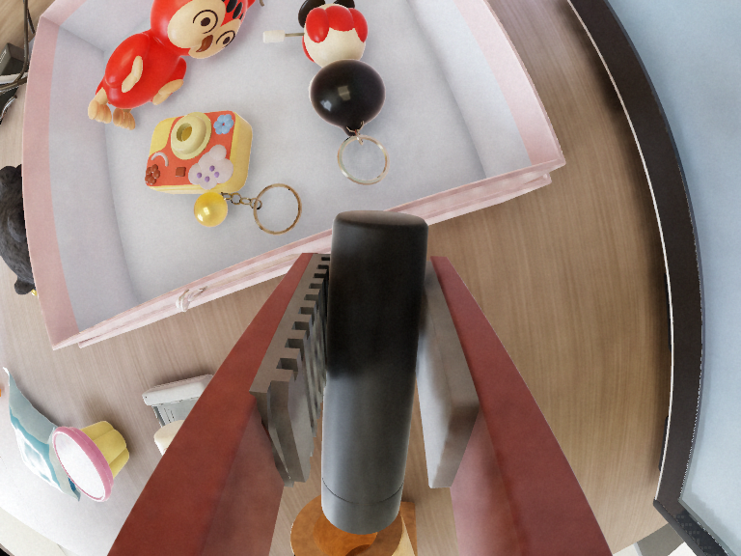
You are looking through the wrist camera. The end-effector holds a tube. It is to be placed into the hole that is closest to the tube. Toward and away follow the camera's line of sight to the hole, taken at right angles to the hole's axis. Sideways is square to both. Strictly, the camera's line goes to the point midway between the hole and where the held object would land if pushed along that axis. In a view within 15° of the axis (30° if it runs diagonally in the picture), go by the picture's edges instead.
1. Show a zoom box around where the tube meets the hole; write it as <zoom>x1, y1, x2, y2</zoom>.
<zoom>120, 116, 560, 556</zoom>
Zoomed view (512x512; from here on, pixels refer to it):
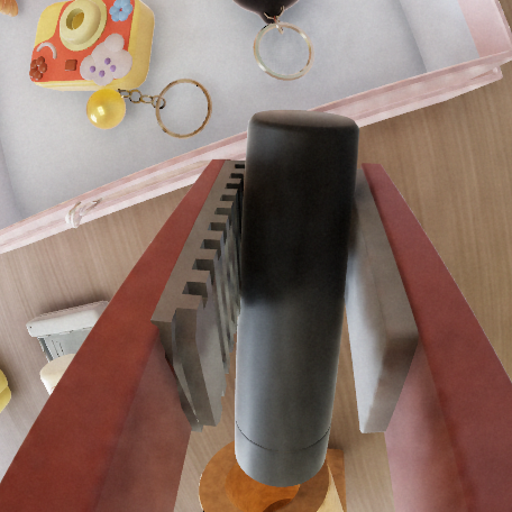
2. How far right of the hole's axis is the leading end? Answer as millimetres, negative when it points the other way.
8.7
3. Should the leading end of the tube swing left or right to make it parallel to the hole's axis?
right
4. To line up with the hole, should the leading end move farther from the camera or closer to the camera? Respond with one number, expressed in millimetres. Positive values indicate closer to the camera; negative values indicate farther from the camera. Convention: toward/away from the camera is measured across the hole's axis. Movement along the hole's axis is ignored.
-7.5
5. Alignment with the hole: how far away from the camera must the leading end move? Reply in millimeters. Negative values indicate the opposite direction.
7.5
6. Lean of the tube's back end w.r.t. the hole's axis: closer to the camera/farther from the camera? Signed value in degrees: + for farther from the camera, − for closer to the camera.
-7
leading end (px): (280,451)
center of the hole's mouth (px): (262,481)
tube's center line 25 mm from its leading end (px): (284,393)
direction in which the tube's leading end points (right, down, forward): [-0.06, 0.94, 0.33]
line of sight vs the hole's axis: 32°
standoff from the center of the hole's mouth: 22.5 mm
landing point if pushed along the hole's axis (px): (297,487)
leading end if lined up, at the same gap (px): (241,444)
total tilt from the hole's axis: 15°
